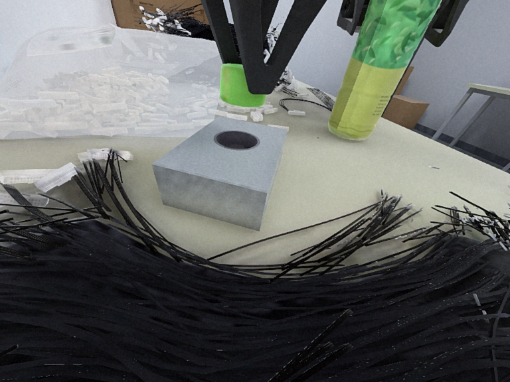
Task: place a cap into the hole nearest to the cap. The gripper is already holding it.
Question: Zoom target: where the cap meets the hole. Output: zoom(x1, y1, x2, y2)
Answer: zoom(160, 10, 300, 150)
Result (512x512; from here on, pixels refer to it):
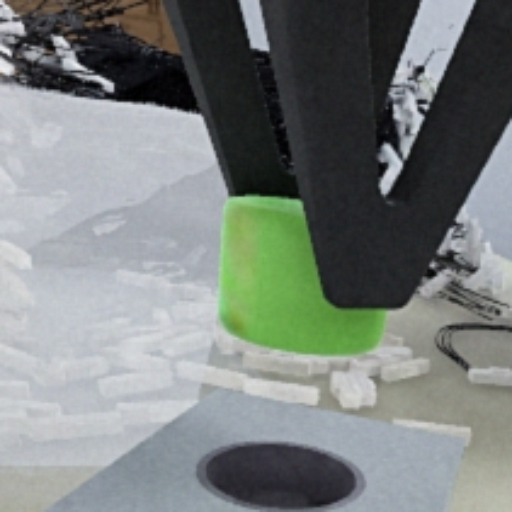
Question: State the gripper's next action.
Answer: Move the cap 2.1 mm left. Then push it straight in.
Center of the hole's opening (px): [282, 473]
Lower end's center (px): [301, 332]
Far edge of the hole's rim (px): [284, 444]
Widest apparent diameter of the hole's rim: 151 px
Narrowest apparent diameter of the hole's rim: 64 px
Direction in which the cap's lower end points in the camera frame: [-0.13, 0.77, 0.62]
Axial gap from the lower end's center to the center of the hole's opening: 27.7 mm
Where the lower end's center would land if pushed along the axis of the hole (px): [292, 474]
